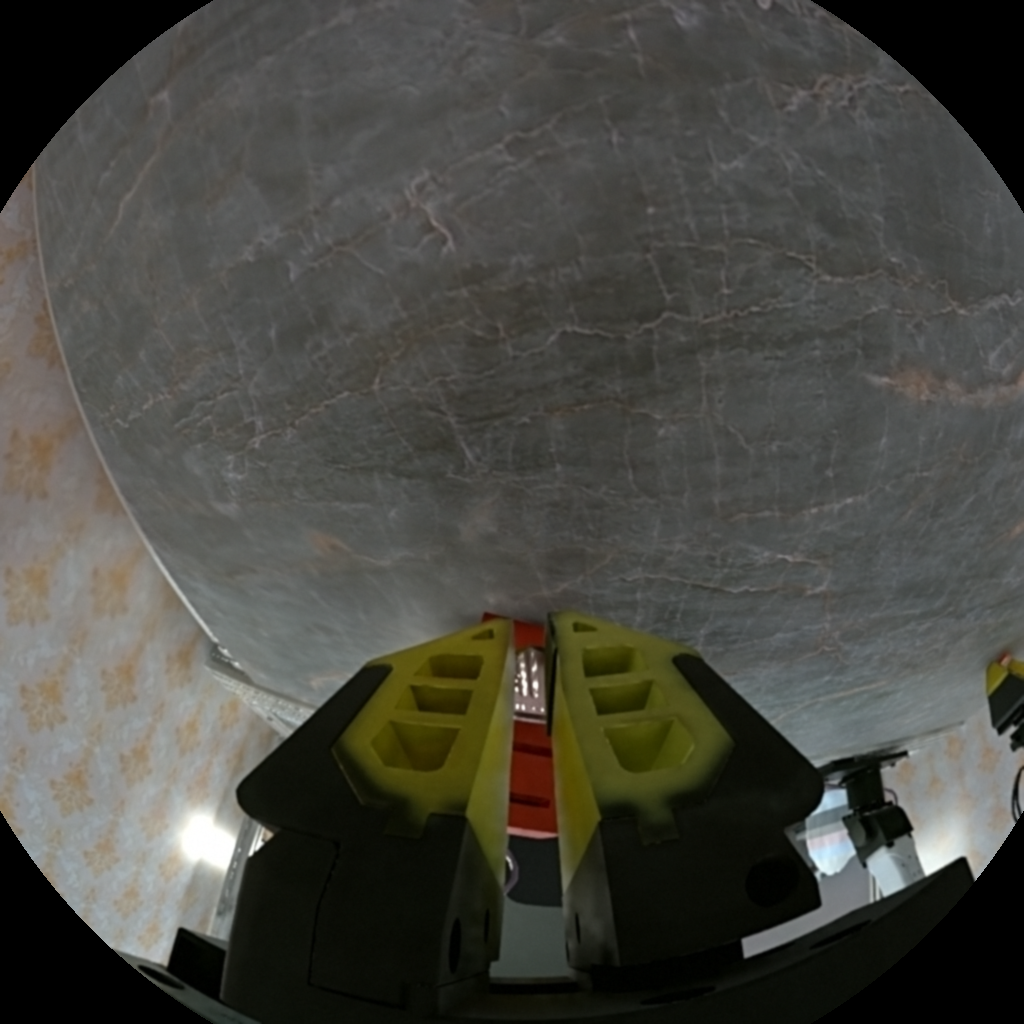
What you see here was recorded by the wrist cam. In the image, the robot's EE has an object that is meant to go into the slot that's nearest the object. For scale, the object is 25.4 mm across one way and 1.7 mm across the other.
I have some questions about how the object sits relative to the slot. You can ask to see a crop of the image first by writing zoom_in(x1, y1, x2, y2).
zoom_in(370, 590, 640, 860)
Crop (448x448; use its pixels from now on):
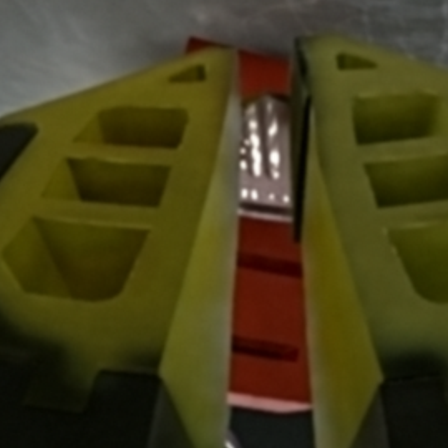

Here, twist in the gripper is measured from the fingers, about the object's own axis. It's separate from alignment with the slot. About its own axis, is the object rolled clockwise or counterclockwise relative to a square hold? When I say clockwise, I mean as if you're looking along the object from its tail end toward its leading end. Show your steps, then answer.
Across its leading end, its midline runs from (224, 208) to (320, 221)
Square in the fingers, that would run from (223, 216) to (320, 213)
So it's rolled about 10° clockwise
Answer: clockwise

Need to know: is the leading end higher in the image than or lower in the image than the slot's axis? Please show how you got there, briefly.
Leading end at (272, 215), slot at (253, 261)
Gap along the axis ≈ 24.7 mm
Pushed straight in, it lands at (245, 245)
Its miss has a component of 15.8 px up in the image
Scale that way ≈ 3.91 px/mm
Offset = 15.8 / 3.91 = 4.0 mm
Answer: higher

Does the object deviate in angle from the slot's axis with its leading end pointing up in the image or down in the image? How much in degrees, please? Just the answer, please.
down, 2°

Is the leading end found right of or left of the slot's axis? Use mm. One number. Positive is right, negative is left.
-1.9

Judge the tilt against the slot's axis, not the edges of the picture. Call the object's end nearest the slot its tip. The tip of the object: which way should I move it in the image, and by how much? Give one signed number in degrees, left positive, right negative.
15°

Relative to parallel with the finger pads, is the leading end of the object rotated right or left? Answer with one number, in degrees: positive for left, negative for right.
-1
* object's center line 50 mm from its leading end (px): (266, 97)
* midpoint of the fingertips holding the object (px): (265, 67)
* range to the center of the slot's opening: 16.7 cm
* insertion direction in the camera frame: [-0.21, 0.72, 0.67]
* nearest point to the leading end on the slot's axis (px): (281, 233)
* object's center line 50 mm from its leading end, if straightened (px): (358, 110)
